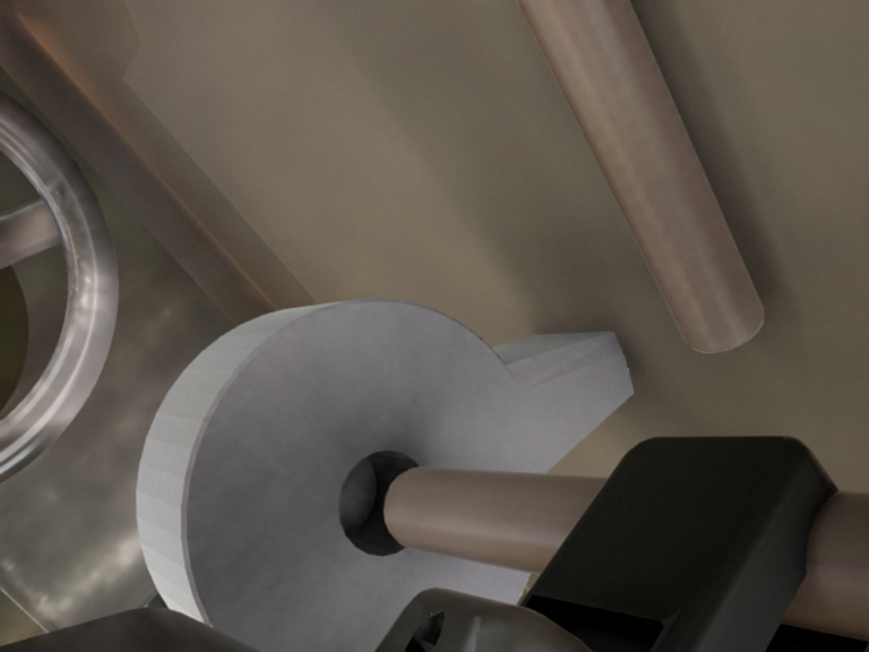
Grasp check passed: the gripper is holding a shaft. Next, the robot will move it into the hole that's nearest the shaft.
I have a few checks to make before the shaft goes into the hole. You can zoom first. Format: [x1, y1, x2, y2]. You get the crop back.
[240, 302, 590, 652]
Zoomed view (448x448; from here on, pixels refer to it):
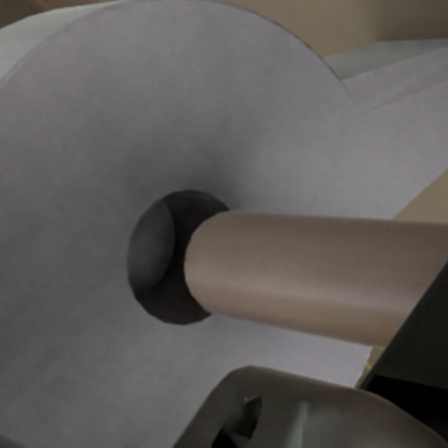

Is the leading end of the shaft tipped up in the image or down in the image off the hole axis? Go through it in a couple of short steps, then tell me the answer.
Leading end at (226, 263)
30 mm back along its center line: (389, 283)
If it were straight, that would be at (387, 302)
The difference has a component of 18.7 px up in the image
At about 10.68 px/mm, that's 18.7 / 10.68 = 1.8 mm
Its back end leans asin(1.8 / 30) = 3° that way, so its leading end points down in the image
So: down

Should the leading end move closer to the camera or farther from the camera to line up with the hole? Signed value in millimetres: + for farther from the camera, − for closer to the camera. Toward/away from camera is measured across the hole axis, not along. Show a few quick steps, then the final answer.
Leading end at (226, 263), hole at (186, 257)
Gap along the axis ≈ 5.9 mm
Pushed straight in, it lands at (201, 257)
Its miss has a component of 14.0 px farther from the camera
Scale that way ≈ 7.22 px/mm
Offset = 14.0 / 7.22 = 1.9 mm
So: -1.9
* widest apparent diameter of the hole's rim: 136 px
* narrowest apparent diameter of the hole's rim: 115 px
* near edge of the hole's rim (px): (128, 242)
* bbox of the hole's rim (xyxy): [126, 189, 243, 324]
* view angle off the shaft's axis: 31°
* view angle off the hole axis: 30°
